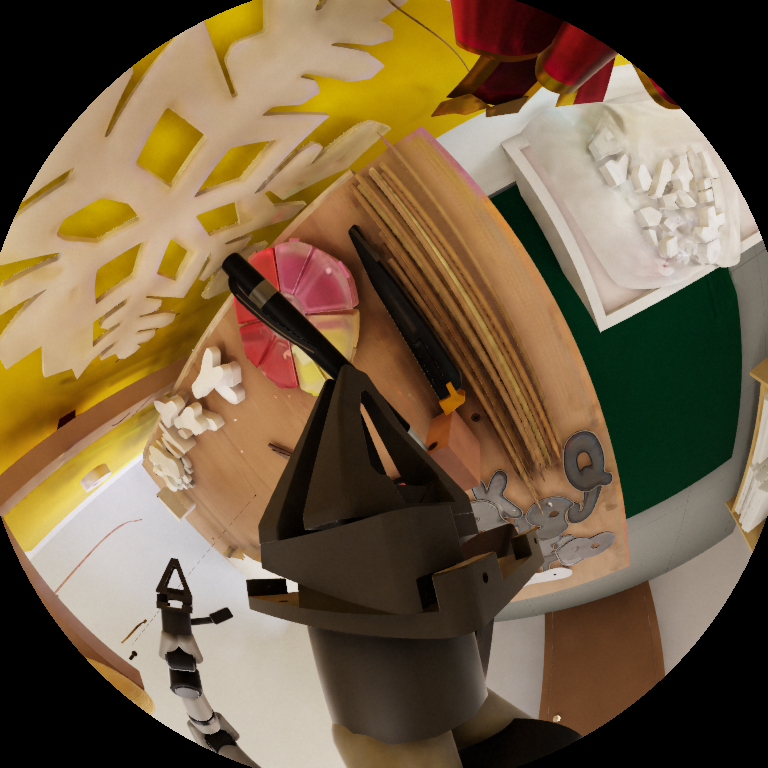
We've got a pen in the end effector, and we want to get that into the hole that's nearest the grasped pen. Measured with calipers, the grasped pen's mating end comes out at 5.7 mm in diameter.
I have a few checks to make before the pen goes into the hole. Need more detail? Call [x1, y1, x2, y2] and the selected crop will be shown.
[370, 390, 470, 490]
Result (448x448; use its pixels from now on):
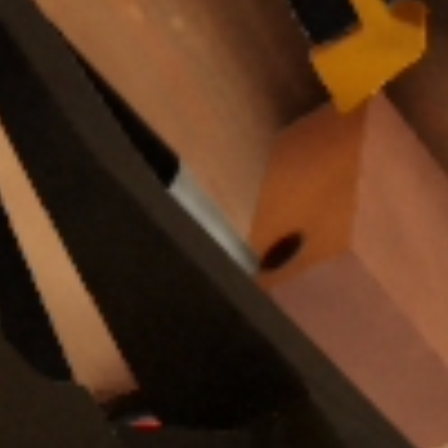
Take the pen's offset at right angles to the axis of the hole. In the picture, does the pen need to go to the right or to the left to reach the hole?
It needs to go to the right.
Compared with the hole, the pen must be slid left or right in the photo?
Right
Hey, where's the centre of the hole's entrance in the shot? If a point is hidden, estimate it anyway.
(280, 252)
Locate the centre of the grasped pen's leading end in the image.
(254, 270)
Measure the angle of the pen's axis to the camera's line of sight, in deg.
54.9
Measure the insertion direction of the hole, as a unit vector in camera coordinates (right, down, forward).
[0.64, 0.76, 0.15]
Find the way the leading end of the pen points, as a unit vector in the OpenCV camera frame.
[0.67, 0.66, 0.33]
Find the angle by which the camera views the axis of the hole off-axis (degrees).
65.4
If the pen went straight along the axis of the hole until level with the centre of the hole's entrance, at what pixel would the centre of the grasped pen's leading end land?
(262, 279)
